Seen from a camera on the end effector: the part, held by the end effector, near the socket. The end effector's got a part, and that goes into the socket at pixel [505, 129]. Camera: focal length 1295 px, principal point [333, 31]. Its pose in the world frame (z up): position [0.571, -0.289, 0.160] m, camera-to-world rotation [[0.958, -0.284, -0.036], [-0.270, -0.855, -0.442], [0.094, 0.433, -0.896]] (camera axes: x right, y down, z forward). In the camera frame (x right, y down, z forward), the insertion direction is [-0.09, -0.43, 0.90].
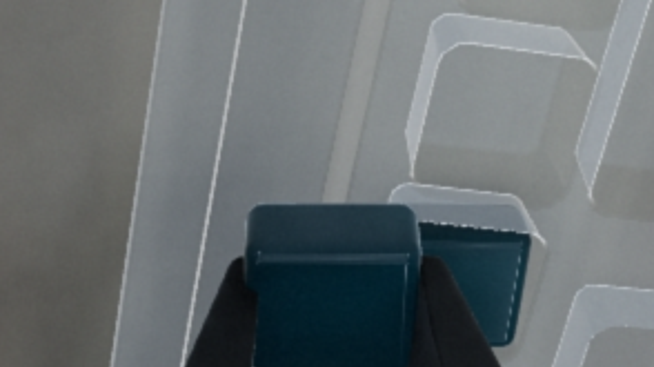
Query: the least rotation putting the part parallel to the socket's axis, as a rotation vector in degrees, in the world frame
[-5, 6, 0]
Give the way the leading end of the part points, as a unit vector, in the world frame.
[0.10, 0.09, -0.99]
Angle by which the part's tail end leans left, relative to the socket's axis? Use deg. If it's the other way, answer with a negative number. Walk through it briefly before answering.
Leading end at [330, 259]
10 mm back along its center line: [331, 317]
If it were straight, that would be at [338, 310]
The difference has a component of 8.8 px left
At about 8.53 px/mm, that's 8.8 / 8.53 = 1.0 mm
Its tail end leans asin(1.0 / 10) = 6° that way, so its leading end points right
Final answer: 6
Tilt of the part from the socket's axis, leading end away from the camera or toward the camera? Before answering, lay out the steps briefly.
If it were straight, the part would be seen about 36° from end-on
It's seen about 42° from end-on
Its tail end leans 42 - 36 = 6° away from the camera, so its leading end points toward the camera
Final answer: Toward
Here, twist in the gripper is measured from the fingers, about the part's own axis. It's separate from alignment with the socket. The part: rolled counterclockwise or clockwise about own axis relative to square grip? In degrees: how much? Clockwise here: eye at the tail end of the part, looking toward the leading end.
Counterclockwise, 5°
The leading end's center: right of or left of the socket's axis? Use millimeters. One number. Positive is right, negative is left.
-26.1
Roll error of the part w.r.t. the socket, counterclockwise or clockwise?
Counterclockwise
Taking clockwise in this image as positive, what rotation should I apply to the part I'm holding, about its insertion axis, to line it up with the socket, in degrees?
+10°
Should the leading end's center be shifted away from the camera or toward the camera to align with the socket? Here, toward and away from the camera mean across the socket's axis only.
Toward
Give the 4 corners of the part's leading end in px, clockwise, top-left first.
[247, 195], [416, 196], [407, 318], [249, 318]
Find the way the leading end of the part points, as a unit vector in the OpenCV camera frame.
[-0.02, -0.54, 0.84]
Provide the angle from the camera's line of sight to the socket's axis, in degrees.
33°
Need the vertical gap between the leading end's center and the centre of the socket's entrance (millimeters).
15.2 mm
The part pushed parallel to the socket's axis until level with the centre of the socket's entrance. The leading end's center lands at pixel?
[319, 192]
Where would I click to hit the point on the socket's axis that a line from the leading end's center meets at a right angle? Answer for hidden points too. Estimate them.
[531, 191]
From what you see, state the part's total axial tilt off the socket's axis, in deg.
8°
